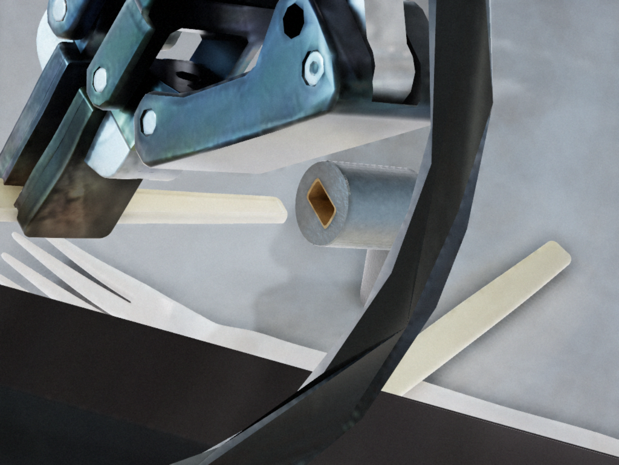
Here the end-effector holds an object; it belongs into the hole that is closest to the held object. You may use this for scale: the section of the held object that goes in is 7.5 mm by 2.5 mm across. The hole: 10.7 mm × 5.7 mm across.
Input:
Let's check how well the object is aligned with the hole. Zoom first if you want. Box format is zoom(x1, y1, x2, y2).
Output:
zoom(170, 100, 380, 310)
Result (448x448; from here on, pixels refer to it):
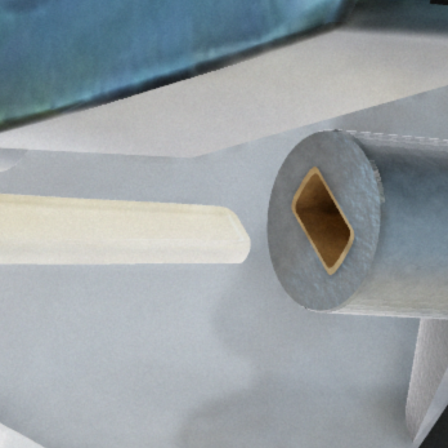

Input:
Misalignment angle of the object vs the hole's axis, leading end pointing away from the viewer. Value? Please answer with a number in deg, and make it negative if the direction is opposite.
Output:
+2

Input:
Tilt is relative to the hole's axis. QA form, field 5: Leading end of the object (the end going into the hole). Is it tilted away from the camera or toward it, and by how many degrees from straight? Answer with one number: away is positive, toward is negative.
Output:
2°

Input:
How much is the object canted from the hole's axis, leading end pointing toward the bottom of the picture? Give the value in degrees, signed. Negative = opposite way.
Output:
-1

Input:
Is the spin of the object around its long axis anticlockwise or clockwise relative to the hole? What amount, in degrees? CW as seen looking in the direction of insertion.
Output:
0°

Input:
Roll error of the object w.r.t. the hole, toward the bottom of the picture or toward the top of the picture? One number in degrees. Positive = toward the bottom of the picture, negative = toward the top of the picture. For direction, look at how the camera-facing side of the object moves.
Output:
0

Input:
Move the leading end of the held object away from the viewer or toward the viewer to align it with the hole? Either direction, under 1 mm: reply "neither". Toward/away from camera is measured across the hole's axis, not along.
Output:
away

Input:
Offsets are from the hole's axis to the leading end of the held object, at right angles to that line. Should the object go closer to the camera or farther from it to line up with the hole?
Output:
Farther
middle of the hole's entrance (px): [322, 220]
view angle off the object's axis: 51°
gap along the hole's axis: 14.4 mm
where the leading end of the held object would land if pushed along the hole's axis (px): [339, 242]
